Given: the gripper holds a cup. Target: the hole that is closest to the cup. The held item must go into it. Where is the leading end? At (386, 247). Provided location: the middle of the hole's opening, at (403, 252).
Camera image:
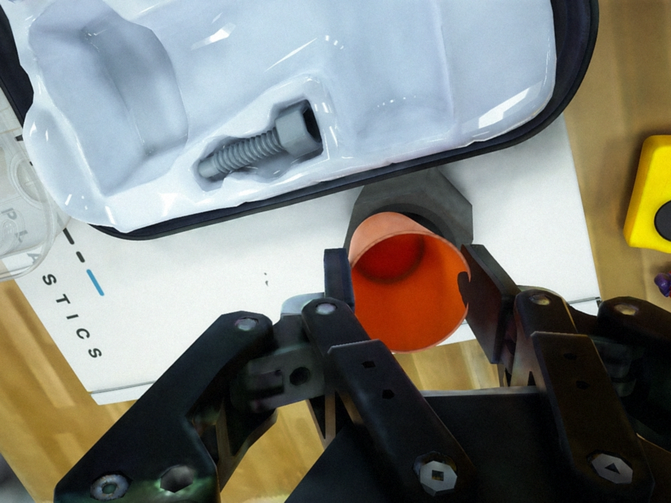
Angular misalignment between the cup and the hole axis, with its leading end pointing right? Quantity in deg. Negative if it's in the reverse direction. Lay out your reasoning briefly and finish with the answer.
Leading end at (386, 247)
50 mm back along its center line: (408, 291)
If it were straight, that would be at (366, 312)
The difference has a component of 35.3 px right
At about 3.18 px/mm, that's 35.3 / 3.18 = 11.1 mm
Its back end leans asin(11.1 / 50) = 13° that way, so its leading end points left
=> -13
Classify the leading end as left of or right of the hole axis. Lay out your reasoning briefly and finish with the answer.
Leading end at (386, 247), hole at (403, 252)
Gap along the axis ≈ 6.8 mm
Pushed straight in, it lands at (388, 240)
Its miss has a component of 16.9 px left
Scale that way ≈ 2.41 px/mm
Offset = 16.9 / 2.41 = 7.0 mm
=> Left
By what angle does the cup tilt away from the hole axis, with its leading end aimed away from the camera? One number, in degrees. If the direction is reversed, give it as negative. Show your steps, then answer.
Leading end at (386, 247)
50 mm back along its center line: (408, 291)
If it were straight, that would be at (366, 312)
The difference has a component of 27.5 px towards the camera
At about 2.7 px/mm, that's 27.5 / 2.7 = 10.2 mm
Its back end leans asin(10.2 / 50) = 12° that way, so its leading end points away from the camera
=> 12
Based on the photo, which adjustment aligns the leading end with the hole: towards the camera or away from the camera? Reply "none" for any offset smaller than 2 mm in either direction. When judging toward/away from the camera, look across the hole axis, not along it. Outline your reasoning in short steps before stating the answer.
Leading end at (386, 247), hole at (403, 252)
Gap along the axis ≈ 6.8 mm
Pushed straight in, it lands at (388, 240)
Its miss has a component of 7.7 px towards the camera
Scale that way ≈ 2.17 px/mm
Offset = 7.7 / 2.17 = 3.5 mm
=> Away
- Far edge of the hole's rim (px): (392, 289)
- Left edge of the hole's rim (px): (360, 240)
